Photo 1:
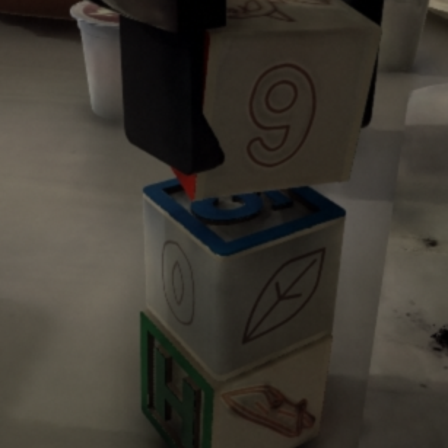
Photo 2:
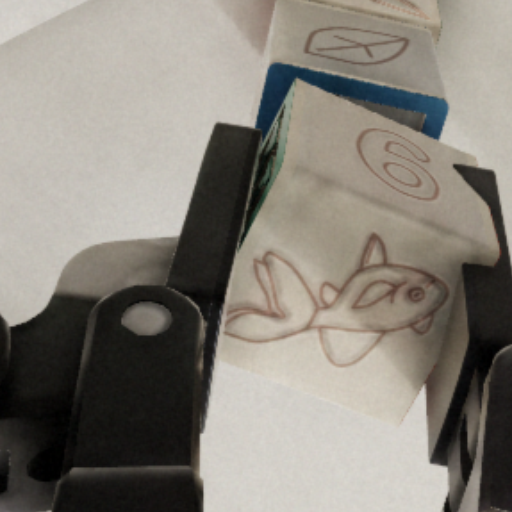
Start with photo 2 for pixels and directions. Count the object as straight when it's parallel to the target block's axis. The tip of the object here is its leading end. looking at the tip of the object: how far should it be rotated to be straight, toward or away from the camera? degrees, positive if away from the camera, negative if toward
-5°

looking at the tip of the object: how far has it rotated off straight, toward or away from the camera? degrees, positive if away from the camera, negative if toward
+5°

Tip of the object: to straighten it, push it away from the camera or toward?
Toward

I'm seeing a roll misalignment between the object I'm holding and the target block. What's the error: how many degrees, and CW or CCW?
12° CW

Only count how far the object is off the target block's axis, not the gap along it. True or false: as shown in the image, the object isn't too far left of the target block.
True

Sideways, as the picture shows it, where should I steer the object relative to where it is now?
Further left

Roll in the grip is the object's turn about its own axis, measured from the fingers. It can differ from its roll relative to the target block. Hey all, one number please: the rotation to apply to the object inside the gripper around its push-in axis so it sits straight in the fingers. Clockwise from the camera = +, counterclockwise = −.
-15°

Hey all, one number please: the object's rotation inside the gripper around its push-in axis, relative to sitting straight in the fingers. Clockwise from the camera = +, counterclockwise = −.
15°

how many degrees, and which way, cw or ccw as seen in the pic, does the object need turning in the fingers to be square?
15° ccw
